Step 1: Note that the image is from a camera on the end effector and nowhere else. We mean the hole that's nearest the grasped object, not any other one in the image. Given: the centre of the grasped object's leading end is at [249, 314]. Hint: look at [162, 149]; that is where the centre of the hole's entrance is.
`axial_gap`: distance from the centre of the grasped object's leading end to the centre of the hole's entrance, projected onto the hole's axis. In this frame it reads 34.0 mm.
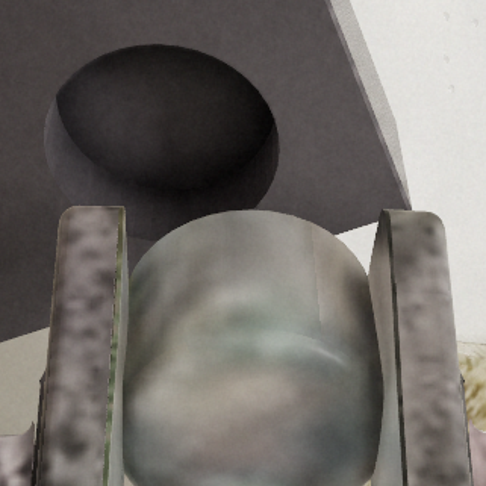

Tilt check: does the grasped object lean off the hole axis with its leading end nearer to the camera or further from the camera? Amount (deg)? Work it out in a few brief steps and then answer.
Leading end at [249, 314]
20 mm back along its center line: [252, 428]
If it were straight, that would be at [250, 434]
The difference has a component of 5.9 px nearer to the camera
At about 6.38 px/mm, that's 5.9 / 6.38 = 0.9 mm
Its tail end leans asin(0.9 / 20) = 3° that way, so its leading end points further from the camera
So: further, 3 degrees
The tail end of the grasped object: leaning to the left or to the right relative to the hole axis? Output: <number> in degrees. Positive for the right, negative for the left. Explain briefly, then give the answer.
Leading end at [249, 314]
20 mm back along its center line: [252, 428]
If it were straight, that would be at [250, 434]
The difference has a component of 0.8 px to the right
At about 9.16 px/mm, that's 0.8 / 9.16 = 0.1 mm
Its tail end leans asin(0.1 / 20) = 0° that way
So: 0
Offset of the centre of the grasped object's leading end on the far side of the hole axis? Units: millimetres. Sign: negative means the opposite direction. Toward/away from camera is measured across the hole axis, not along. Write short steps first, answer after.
Leading end at [249, 314], hole at [162, 149]
Gap along the axis ≈ 34.0 mm
Pushed straight in, it lands at [248, 160]
Its miss has a component of 6.9 px further from the camera
Scale that way ≈ 5.87 px/mm
Offset = 6.9 / 5.87 = 1.2 mm
So: 1.2
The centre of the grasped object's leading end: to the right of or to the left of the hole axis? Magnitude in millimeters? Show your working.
Leading end at [249, 314], hole at [162, 149]
Gap along the axis ≈ 34.0 mm
Pushed straight in, it lands at [248, 160]
Its miss has a component of 86.0 px to the right
Scale that way ≈ 7.03 px/mm
Offset = 86.0 / 7.03 = 12.2 mm
So: right, 12.2 mm
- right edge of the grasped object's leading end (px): [373, 319]
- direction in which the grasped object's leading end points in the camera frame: [-0.07, -0.60, 0.80]
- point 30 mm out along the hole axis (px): [150, 282]
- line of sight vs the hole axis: 33 degrees
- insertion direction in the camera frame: [-0.06, -0.64, 0.77]
